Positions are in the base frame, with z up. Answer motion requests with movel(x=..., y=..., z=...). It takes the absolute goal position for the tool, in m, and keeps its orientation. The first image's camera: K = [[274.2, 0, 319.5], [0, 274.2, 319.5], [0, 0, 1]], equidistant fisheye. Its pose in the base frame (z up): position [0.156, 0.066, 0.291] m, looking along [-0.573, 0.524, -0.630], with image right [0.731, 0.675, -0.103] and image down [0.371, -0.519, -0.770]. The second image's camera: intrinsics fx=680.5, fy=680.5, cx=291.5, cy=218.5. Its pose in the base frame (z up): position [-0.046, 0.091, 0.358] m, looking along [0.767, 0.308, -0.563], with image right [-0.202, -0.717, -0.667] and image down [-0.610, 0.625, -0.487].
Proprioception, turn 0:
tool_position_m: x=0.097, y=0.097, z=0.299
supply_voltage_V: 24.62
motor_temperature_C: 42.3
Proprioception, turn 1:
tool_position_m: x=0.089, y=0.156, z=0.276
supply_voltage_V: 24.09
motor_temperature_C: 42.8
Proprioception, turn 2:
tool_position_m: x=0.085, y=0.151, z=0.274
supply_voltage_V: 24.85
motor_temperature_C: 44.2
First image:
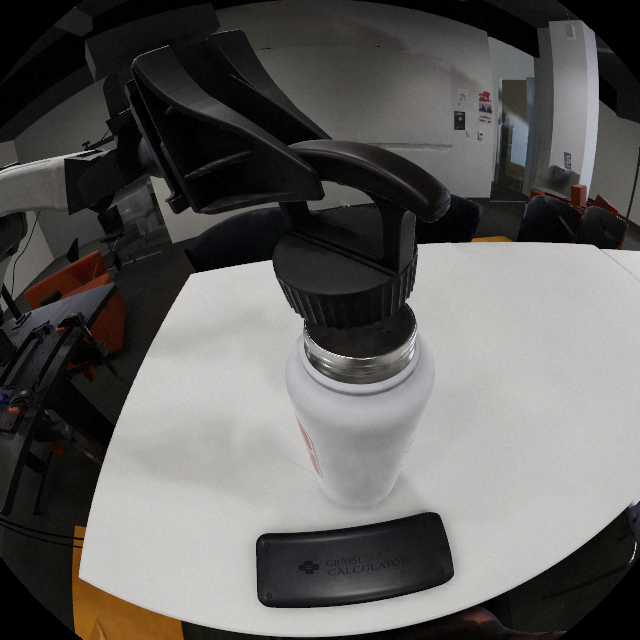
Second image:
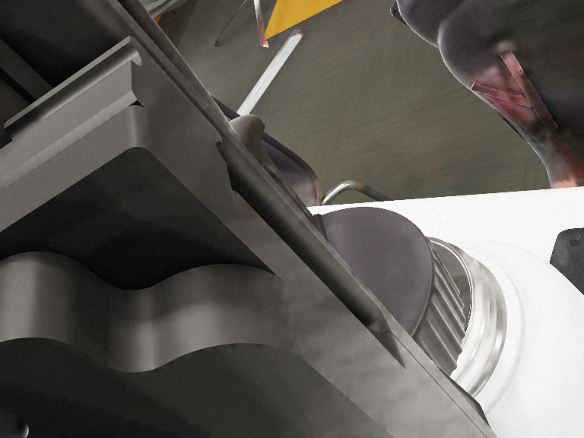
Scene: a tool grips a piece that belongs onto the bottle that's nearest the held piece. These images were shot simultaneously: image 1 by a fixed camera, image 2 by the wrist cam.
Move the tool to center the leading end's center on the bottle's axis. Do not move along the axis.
movel(x=0.098, y=0.142, z=0.274)

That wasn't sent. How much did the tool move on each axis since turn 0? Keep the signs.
x=-0.012, y=0.054, z=-0.025
